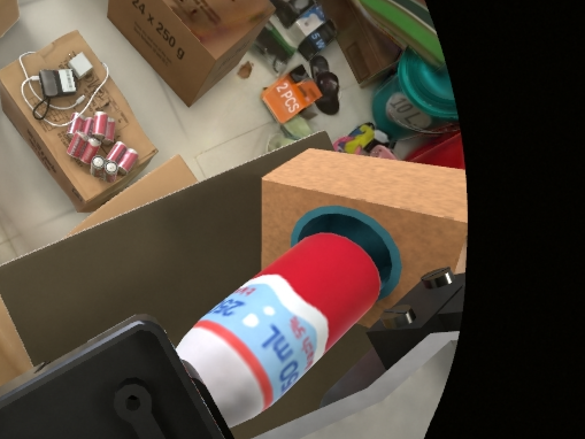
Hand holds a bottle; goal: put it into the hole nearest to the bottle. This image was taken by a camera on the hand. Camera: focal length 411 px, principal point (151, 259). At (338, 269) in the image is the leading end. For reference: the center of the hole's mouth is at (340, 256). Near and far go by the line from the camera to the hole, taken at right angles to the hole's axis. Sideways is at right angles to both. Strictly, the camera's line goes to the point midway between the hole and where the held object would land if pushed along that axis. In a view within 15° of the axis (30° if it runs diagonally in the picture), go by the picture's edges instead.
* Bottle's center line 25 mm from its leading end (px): (308, 295)
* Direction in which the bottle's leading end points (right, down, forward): [0.76, -0.49, 0.42]
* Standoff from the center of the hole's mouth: 2.5 mm
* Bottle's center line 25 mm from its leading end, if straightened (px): (313, 294)
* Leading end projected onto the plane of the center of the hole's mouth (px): (341, 267)

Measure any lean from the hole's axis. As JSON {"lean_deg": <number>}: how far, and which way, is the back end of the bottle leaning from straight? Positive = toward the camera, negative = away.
{"lean_deg": -6.4}

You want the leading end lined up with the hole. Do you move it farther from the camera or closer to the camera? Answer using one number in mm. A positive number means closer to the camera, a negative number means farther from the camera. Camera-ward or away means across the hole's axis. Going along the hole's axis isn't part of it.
4.9
